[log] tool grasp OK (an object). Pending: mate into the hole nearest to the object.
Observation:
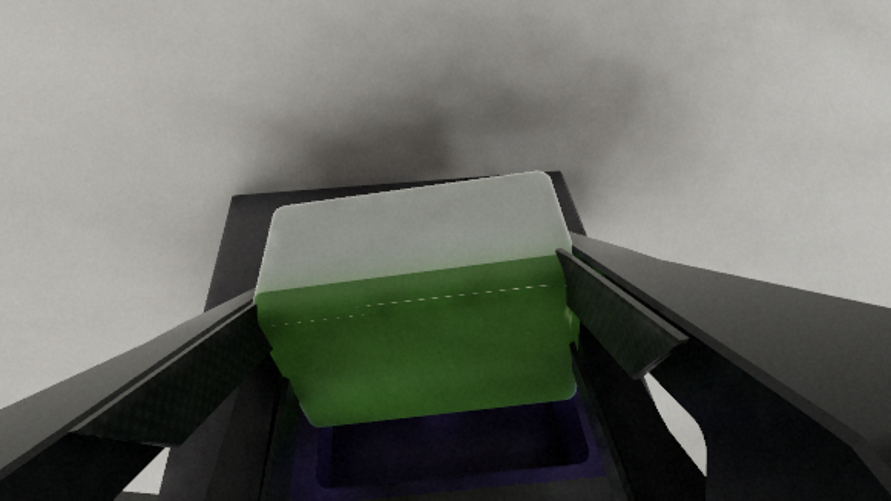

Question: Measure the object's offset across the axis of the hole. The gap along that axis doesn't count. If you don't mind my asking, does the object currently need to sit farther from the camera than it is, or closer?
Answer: closer
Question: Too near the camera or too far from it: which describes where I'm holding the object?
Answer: Too far from it.
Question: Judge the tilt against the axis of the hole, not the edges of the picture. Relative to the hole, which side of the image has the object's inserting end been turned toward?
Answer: Right
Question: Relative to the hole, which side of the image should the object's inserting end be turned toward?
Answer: Left
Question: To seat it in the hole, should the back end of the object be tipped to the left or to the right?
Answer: right
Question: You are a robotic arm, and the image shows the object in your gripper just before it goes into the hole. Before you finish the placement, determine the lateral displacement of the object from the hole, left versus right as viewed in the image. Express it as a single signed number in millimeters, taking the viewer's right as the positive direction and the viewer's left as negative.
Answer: -1.8 mm
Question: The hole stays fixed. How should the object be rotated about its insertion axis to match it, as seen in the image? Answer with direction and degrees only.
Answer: counterclockwise 2 degrees
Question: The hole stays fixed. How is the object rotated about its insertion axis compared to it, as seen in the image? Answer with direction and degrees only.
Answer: clockwise 2 degrees
